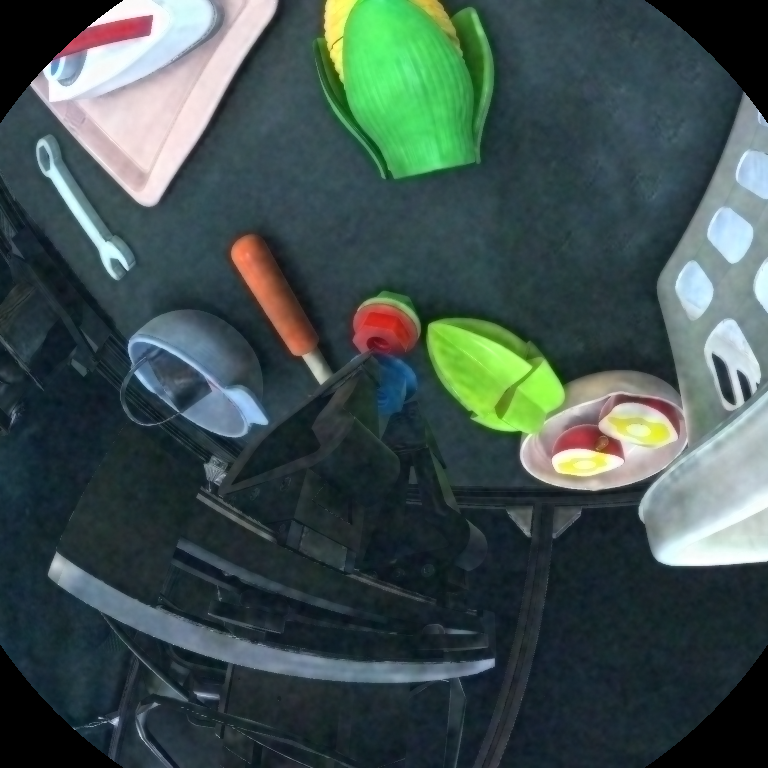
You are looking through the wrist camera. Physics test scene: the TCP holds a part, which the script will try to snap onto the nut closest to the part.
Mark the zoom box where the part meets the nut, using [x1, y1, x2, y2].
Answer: [320, 300, 450, 430]
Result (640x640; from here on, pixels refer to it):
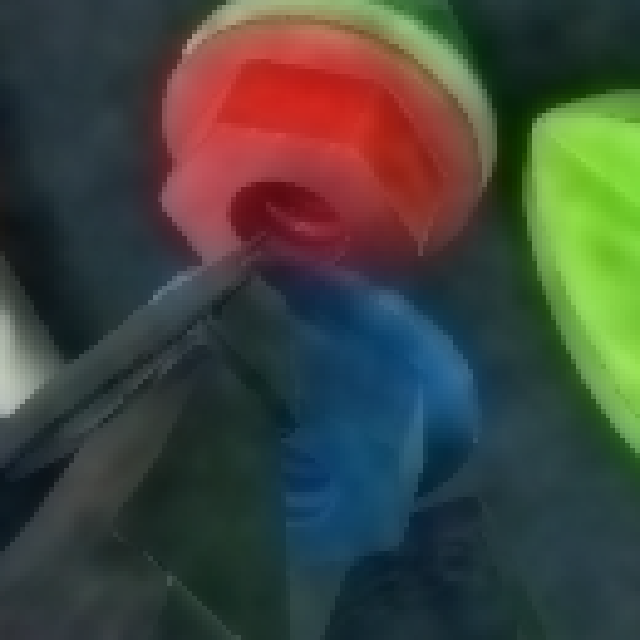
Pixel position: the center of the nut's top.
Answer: [287, 228]
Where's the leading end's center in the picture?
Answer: [306, 382]
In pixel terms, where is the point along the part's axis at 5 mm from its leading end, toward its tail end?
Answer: [293, 419]
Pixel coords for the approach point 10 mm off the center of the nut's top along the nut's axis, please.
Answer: [257, 300]
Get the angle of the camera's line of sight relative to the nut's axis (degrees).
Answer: 48°
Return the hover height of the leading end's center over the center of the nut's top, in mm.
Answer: 13.0 mm
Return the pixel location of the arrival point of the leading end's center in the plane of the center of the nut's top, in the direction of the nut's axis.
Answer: [342, 286]
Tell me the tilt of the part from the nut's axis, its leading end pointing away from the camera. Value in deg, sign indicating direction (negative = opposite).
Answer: +4
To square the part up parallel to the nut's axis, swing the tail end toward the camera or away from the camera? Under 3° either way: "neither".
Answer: Away
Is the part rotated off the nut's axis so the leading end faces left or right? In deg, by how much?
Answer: Left, 1°
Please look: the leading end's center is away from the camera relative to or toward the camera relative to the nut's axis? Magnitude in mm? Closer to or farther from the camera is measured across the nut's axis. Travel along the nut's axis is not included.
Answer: Away, 5.3 mm
